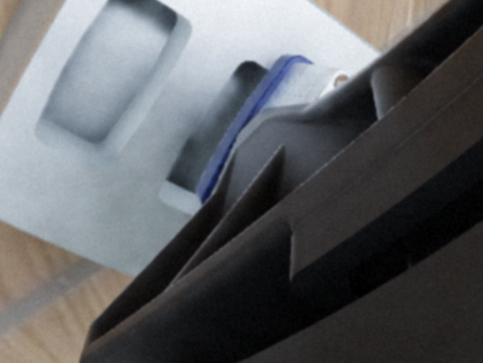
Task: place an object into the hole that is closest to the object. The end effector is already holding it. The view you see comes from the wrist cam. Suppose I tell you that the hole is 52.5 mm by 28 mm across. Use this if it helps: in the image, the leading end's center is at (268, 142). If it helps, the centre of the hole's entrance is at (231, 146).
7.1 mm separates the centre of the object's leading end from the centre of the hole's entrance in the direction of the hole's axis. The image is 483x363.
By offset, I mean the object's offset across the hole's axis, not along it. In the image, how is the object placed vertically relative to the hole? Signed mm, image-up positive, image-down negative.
+3.0 mm
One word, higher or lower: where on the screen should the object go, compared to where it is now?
lower
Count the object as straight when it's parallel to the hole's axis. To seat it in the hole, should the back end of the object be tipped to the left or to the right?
right
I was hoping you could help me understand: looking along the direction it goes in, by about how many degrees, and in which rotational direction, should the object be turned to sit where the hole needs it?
2° counterclockwise
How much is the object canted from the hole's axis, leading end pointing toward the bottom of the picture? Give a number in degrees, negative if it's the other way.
11
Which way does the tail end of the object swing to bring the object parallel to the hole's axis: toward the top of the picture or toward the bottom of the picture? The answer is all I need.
down
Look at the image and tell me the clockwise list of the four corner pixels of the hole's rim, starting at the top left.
(242, 53), (310, 96), (222, 228), (150, 196)
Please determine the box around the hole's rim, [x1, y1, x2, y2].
[150, 53, 310, 228]
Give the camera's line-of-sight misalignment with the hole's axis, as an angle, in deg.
29 degrees
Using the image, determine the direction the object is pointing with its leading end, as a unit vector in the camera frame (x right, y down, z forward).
[-0.28, -0.08, 0.96]
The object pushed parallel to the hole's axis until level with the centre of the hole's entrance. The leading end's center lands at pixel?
(260, 133)
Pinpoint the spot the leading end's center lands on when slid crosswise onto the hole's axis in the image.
(238, 155)
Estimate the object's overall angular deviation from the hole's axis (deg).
11 degrees
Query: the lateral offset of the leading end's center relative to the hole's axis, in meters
0.0099 m
